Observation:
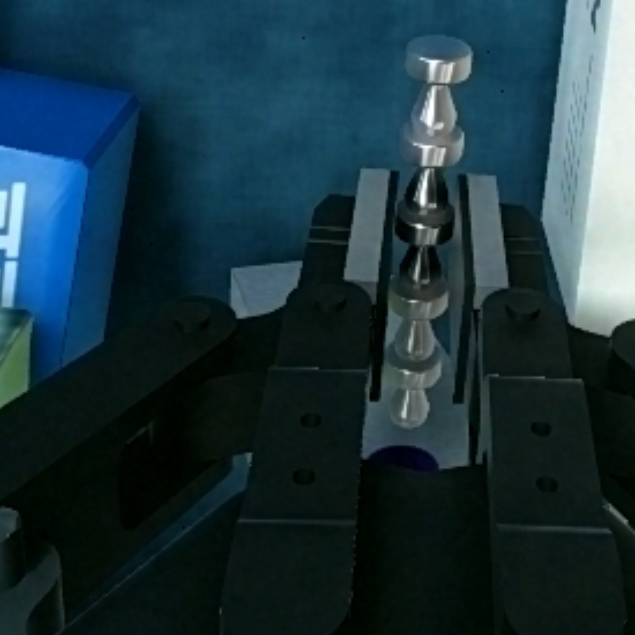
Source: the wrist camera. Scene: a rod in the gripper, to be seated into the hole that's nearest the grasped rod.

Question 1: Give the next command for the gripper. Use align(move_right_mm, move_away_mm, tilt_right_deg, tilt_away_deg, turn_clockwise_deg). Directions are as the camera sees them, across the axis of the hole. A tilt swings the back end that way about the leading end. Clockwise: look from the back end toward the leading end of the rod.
align(-0.6, 3.7, -1, 8, 0)
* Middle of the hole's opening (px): (401, 467)
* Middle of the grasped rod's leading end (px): (407, 418)
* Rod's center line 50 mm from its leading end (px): (426, 195)
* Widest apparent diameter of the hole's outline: 70 px
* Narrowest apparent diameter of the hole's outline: 43 px
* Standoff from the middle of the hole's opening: 13.6 mm
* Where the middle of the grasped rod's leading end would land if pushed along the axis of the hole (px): (403, 479)
